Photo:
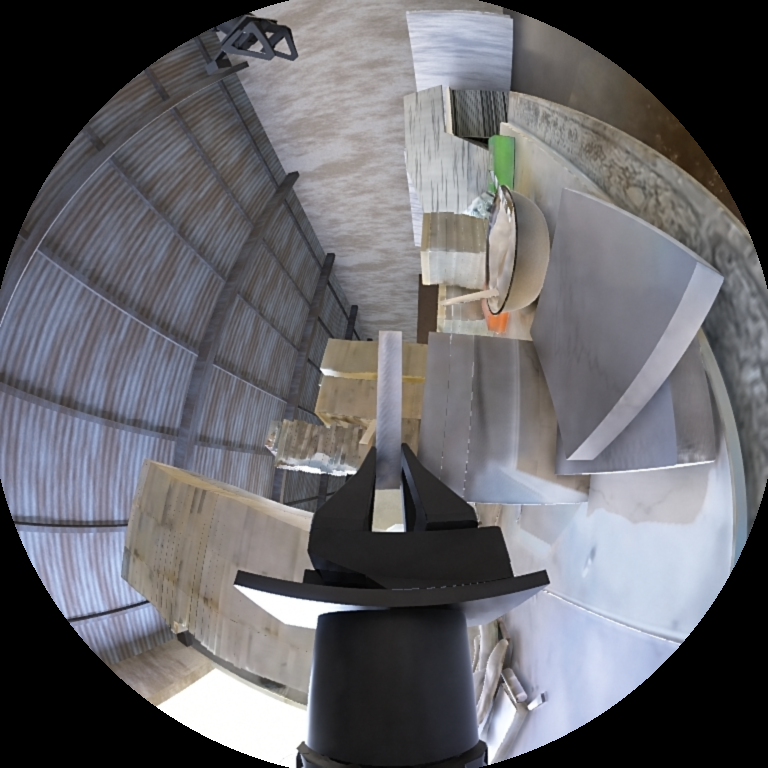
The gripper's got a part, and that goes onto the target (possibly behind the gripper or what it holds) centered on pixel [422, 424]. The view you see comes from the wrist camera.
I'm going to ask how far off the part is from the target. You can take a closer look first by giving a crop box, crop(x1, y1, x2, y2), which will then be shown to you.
crop(230, 300, 560, 630)
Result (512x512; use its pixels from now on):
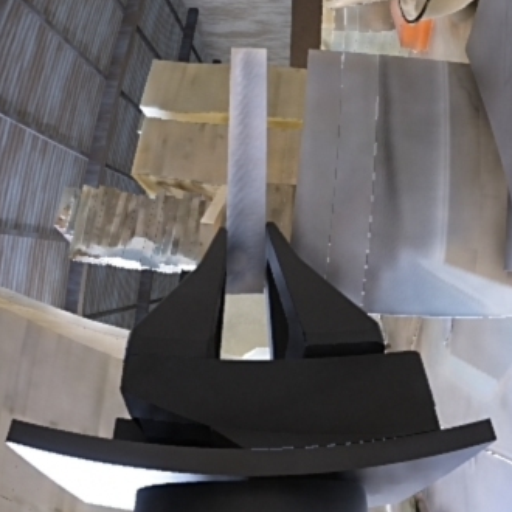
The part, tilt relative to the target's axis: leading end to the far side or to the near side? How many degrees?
11° to the far side
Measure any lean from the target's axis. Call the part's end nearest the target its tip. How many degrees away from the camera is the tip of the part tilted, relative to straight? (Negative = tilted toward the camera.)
11°
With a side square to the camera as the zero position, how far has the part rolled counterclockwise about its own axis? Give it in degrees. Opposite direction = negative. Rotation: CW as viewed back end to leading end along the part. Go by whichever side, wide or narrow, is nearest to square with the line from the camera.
7
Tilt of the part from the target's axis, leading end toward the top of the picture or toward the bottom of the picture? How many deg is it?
5° up
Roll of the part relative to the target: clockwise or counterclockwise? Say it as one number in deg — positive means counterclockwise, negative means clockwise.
-3
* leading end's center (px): (257, 179)
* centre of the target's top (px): (299, 192)
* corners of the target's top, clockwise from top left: (307, 47), (307, 127), (290, 290), (280, 308)
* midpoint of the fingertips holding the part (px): (245, 235)
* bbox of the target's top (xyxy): [280, 47, 307, 308]
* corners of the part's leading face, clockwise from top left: (266, 43), (264, 294), (250, 271), (253, 110)
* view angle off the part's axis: 86°
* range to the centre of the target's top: 21.1 cm
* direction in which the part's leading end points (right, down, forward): [1.00, 0.03, 0.02]
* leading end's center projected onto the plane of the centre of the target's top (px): (300, 183)
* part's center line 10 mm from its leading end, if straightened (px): (238, 177)
